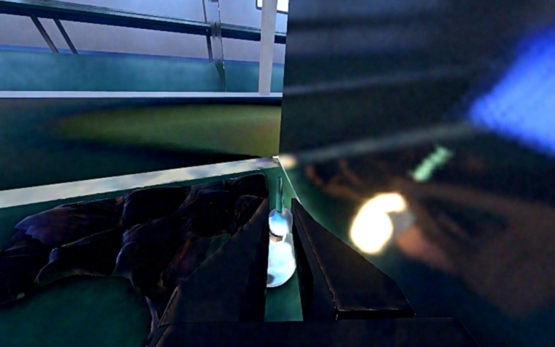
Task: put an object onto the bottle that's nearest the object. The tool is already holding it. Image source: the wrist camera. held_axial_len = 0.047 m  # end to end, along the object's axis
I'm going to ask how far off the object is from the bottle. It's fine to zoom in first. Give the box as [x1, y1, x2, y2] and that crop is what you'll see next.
[240, 160, 340, 260]
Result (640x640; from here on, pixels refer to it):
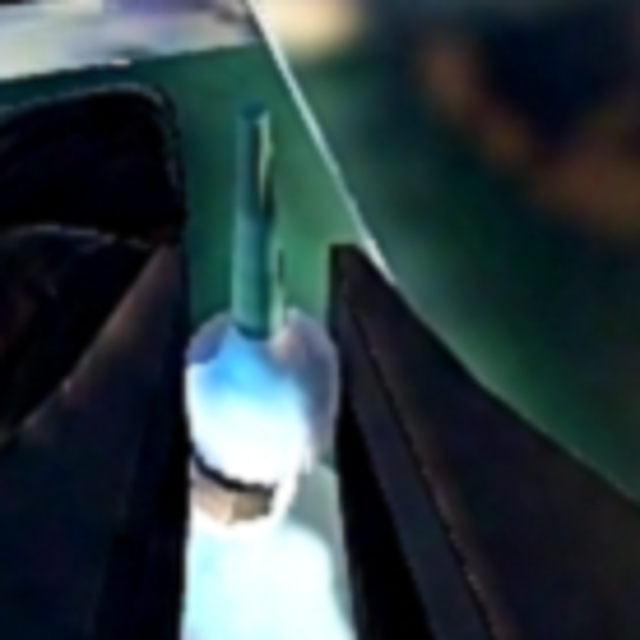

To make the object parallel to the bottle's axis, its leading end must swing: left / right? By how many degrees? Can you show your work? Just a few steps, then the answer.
Leading end at (263, 415)
30 mm back along its center line: (256, 242)
If it were straight, that would be at (307, 239)
The difference has a component of 48.9 px left
At about 11.39 px/mm, that's 48.9 / 11.39 = 4.3 mm
Its back end leans asin(4.3 / 30) = 8° that way, so its leading end points right
=> left, 8°

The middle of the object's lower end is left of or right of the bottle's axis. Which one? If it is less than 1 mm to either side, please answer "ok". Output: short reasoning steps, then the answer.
Leading end at (263, 415), bottle at (240, 440)
Gap along the axis ≈ 5.6 mm
Pushed straight on, it lands at (256, 441)
Its miss has a component of 15.4 px right
Scale that way ≈ 9.08 px/mm
Offset = 15.4 / 9.08 = 1.7 mm
=> right

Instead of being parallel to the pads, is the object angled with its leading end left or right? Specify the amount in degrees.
right, 1°

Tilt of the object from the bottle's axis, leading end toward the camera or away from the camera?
away

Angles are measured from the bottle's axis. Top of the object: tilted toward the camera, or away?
Toward
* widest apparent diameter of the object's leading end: 153 px
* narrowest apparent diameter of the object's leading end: 138 px
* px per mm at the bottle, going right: 9.1
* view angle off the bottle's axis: 30°
